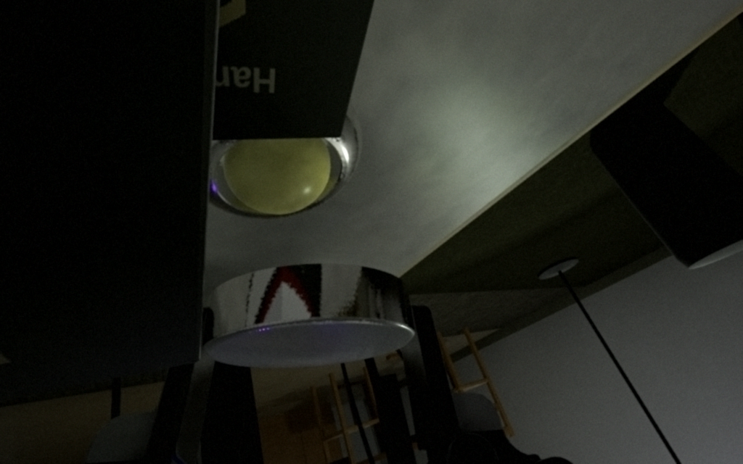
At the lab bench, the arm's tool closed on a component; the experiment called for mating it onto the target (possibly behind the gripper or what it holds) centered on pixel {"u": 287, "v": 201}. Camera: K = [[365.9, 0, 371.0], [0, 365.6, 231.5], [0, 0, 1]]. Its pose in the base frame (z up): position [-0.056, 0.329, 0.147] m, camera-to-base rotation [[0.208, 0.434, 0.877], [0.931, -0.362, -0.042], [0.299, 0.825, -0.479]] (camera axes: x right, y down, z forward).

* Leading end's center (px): (312, 303)
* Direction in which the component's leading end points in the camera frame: [-0.10, -0.87, 0.47]
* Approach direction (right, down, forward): [-0.30, -0.83, 0.48]
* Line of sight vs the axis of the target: 53 deg
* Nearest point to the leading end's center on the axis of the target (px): (311, 303)
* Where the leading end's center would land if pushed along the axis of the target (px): (288, 200)
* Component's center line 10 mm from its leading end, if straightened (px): (319, 332)
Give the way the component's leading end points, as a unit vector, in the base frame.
[0.02, 0.20, -0.98]
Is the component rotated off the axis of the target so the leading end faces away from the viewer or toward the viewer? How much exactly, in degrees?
2 deg toward
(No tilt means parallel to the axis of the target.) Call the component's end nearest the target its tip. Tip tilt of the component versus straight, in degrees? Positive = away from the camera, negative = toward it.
-2°
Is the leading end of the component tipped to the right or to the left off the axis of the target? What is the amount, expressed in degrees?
11 deg right
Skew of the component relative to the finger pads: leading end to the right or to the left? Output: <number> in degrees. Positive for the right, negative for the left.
-2
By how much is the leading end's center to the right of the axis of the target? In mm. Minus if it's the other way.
0.3
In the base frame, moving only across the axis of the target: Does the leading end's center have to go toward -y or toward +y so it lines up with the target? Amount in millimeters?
0.4 mm -y
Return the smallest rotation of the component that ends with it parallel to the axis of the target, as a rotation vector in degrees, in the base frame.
[-12, 1, 0]
